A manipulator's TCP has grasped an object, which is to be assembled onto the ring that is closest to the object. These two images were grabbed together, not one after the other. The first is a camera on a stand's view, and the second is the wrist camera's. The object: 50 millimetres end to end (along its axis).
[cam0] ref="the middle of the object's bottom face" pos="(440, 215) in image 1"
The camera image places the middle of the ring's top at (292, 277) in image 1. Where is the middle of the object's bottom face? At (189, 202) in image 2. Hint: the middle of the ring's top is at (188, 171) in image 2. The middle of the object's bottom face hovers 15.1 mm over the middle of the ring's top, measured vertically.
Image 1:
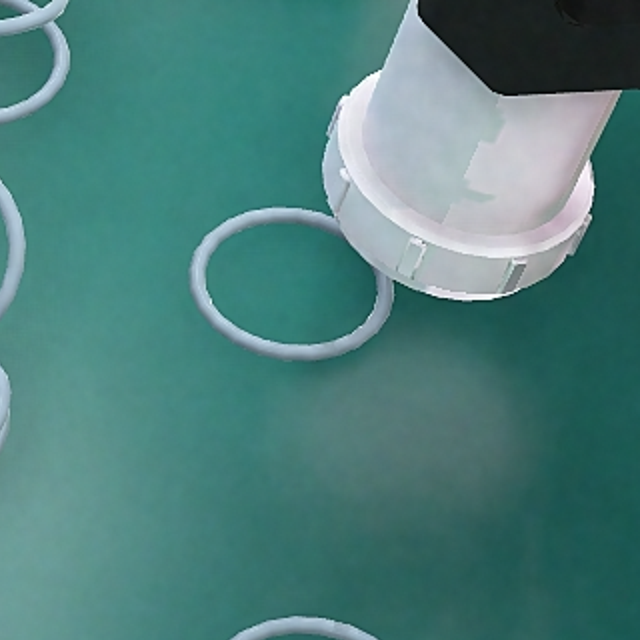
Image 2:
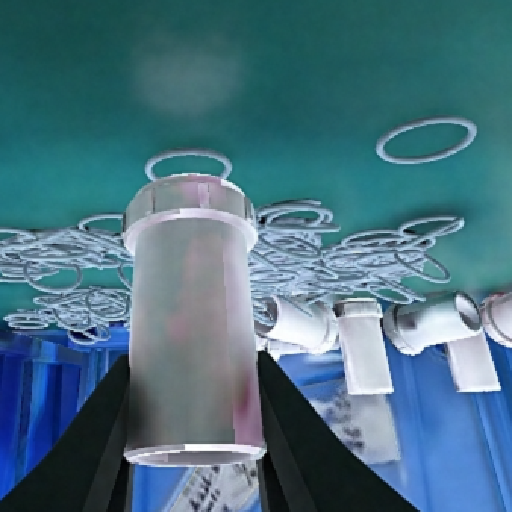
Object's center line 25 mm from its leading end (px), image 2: (191, 310)
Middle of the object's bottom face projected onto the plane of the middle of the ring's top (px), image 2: (188, 146)

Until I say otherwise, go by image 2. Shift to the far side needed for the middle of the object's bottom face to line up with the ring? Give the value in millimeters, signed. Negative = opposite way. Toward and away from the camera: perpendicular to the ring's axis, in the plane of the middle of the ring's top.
15.4

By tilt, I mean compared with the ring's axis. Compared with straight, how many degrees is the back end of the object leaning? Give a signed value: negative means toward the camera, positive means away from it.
-9°

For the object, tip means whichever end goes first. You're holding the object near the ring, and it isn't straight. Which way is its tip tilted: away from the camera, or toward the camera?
away
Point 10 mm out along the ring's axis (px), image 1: (302, 218)
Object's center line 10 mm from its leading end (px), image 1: (466, 155)
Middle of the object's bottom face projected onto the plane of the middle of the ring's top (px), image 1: (421, 305)

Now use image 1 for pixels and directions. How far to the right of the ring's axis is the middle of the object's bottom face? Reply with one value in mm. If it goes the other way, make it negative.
15.4

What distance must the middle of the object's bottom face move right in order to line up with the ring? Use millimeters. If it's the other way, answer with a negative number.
-15.4
